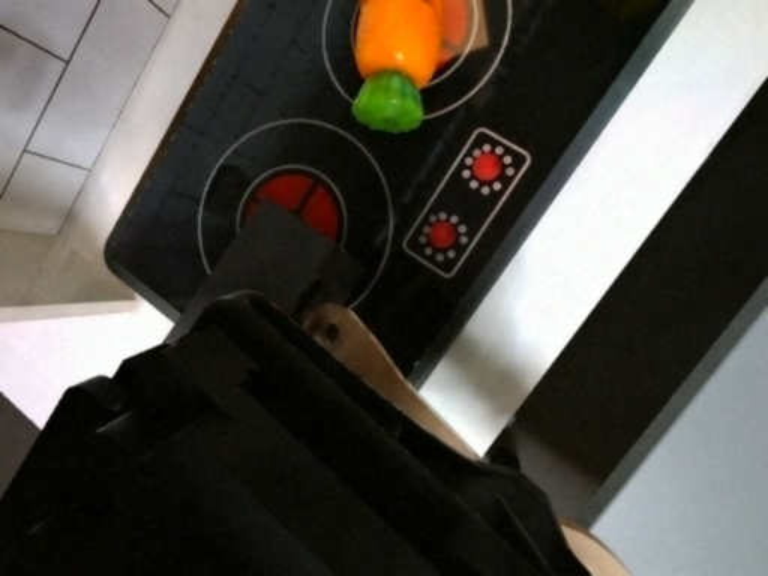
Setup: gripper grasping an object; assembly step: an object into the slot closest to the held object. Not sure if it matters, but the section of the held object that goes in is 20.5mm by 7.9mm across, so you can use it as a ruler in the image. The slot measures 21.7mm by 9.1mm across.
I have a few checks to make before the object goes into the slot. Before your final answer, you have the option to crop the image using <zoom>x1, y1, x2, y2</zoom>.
<zoom>210, 200, 450, 440</zoom>
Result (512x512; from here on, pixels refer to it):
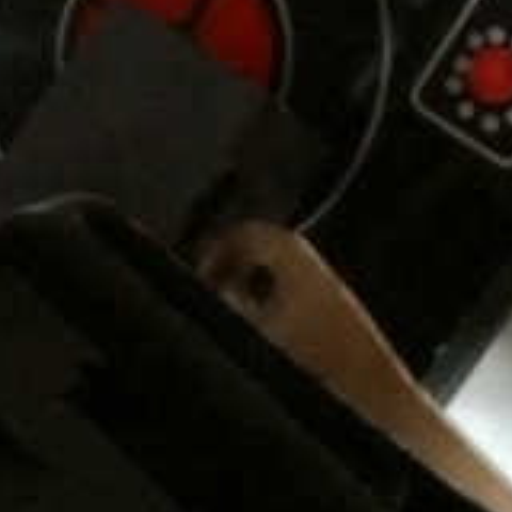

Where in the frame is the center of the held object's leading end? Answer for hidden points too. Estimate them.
(221,241)

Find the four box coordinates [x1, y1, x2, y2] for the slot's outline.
[153, 170, 242, 276]

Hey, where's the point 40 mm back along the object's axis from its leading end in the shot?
(379,416)

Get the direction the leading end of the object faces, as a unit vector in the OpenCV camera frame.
[-0.68, -0.70, 0.22]

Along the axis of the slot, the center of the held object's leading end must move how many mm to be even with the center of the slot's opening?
5 mm

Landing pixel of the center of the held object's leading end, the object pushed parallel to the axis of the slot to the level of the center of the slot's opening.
(199,224)

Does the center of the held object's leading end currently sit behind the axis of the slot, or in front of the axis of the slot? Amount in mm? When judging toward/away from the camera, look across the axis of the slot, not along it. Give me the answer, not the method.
0 mm

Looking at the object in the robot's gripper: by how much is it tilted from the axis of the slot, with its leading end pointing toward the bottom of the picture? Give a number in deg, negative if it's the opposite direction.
-11
